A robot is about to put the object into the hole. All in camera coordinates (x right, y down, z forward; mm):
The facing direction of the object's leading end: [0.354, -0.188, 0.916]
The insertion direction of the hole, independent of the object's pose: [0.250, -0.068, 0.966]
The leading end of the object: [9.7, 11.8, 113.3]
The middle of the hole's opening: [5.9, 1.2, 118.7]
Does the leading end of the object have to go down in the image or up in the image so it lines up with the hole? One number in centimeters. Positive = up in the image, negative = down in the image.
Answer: 1.01
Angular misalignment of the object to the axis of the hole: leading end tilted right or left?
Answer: Right
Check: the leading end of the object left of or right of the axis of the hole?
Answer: Right
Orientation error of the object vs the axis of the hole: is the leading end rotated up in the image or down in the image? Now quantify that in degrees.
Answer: 7° up
